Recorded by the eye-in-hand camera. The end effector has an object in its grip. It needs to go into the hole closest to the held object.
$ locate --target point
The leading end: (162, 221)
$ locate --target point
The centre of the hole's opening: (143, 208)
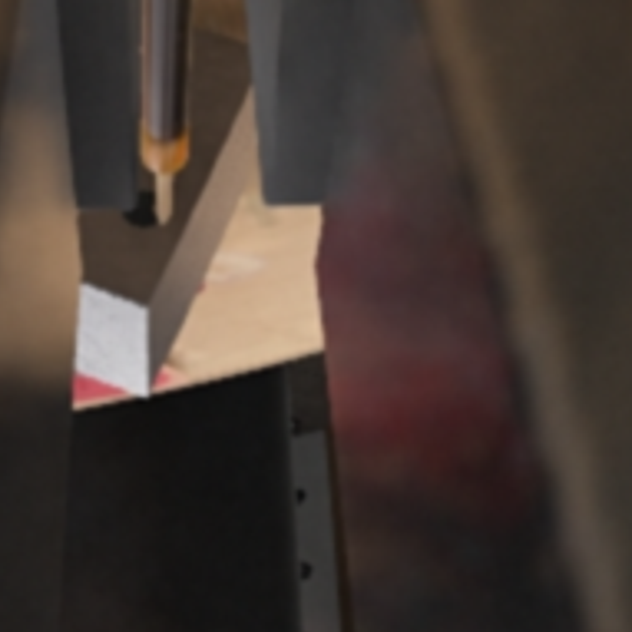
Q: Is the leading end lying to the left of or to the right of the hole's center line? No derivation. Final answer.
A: Right
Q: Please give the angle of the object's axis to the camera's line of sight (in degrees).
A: 26°
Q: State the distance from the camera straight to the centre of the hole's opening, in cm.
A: 17.7 cm
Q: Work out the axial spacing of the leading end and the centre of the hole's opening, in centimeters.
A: 0.17 cm
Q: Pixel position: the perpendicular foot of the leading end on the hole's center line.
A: (143, 203)
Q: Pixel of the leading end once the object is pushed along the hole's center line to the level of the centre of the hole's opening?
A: (162, 226)
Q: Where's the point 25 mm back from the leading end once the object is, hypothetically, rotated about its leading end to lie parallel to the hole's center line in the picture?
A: (164, 141)
